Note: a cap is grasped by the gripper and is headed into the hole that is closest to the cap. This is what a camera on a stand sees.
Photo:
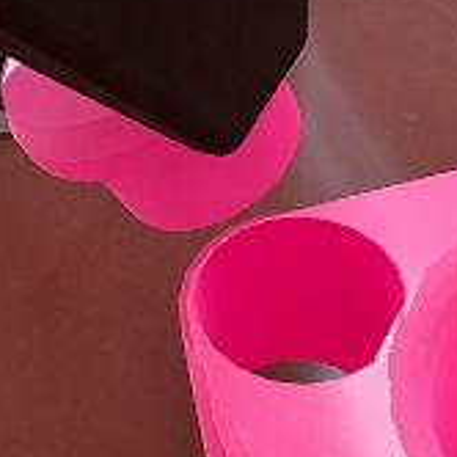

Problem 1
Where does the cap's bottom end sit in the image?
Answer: (206, 146)
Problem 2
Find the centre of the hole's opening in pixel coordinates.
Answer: (301, 293)
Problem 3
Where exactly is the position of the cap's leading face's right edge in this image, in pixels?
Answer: (300, 119)
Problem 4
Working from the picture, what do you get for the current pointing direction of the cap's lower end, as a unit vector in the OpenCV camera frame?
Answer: [0.28, 0.52, 0.81]
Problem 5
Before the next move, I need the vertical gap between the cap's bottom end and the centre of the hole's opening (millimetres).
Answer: 12.2
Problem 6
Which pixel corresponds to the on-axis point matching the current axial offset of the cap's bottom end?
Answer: (303, 216)
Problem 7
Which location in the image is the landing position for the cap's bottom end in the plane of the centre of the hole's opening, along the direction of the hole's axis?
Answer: (213, 223)
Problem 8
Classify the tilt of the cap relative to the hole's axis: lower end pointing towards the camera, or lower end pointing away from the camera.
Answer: away
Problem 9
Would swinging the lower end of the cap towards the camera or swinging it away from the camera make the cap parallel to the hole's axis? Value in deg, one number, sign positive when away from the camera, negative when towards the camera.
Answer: -8
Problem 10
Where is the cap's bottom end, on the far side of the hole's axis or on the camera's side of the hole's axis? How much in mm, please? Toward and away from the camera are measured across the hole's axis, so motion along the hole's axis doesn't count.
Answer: 11.4 mm to the far side
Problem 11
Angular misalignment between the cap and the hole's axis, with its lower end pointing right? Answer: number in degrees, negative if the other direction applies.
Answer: +21
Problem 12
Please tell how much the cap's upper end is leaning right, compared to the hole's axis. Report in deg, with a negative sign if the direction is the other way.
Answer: -21
